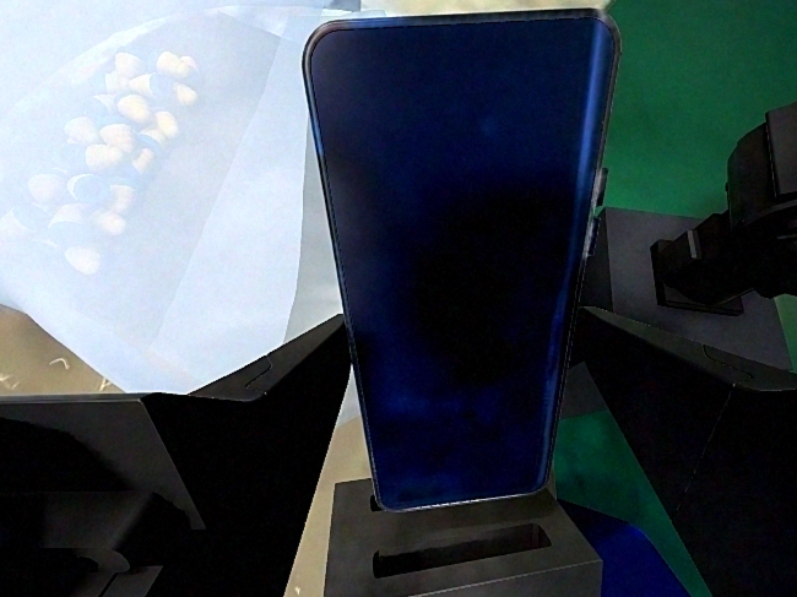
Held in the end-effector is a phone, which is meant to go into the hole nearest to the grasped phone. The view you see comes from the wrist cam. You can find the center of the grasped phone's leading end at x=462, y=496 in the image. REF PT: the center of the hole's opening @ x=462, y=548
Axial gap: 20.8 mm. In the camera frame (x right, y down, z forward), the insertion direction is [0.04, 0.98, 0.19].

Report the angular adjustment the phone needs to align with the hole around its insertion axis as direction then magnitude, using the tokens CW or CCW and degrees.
CCW 5

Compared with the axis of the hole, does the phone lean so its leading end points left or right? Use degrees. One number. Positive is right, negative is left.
-1

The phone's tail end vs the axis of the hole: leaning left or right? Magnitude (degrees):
1 degree right

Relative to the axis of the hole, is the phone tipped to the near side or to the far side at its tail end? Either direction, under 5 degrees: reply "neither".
near side

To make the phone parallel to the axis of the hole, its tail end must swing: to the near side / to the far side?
far side

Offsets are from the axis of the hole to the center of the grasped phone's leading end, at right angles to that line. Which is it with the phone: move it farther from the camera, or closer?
Move it closer to the camera, 4.2 mm.

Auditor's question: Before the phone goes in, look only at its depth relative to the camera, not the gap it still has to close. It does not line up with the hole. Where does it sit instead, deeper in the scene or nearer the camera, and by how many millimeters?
Deeper in the scene, 4.2 mm
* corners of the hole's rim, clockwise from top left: x=372, y=550, x=538, y=522, x=553, y=545, x=373, y=579
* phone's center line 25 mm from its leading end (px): x=462, y=454
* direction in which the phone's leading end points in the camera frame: [0.06, 0.89, 0.45]
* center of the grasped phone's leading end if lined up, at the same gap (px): x=461, y=504
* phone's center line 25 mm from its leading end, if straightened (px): x=461, y=442
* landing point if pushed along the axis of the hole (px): x=463, y=539
